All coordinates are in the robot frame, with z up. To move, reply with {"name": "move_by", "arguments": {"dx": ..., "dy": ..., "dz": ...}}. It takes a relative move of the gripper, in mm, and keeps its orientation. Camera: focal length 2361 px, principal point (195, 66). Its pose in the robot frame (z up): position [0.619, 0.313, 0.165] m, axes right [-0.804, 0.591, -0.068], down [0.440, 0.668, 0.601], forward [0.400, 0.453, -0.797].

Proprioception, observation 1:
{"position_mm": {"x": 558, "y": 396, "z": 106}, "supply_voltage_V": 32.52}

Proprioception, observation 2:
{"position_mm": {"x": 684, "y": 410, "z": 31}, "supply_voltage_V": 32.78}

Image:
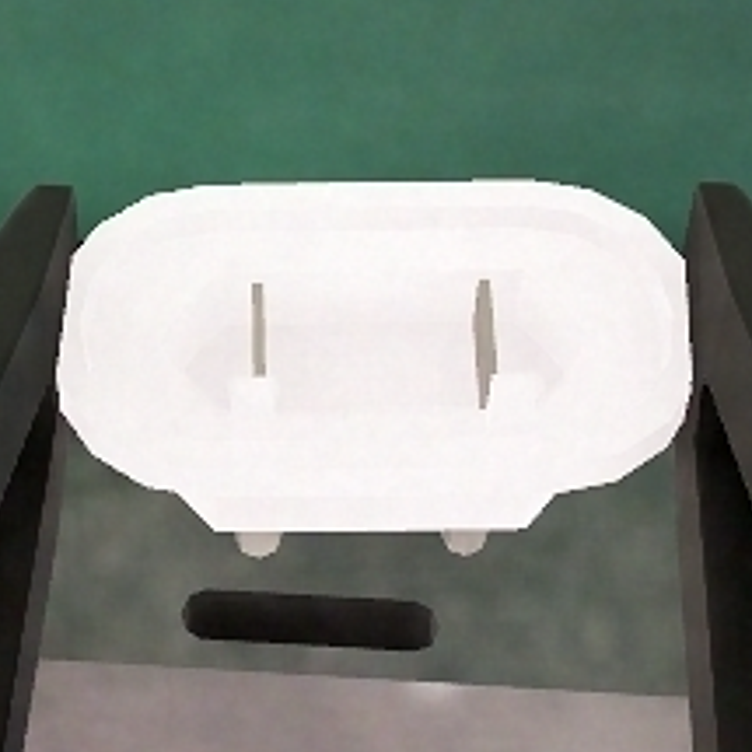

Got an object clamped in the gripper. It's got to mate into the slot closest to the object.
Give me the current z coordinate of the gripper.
31

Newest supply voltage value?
32.78 V

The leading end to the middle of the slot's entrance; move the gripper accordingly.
{"name": "move_by", "arguments": {"dx": 11, "dy": 8, "dz": -2}}
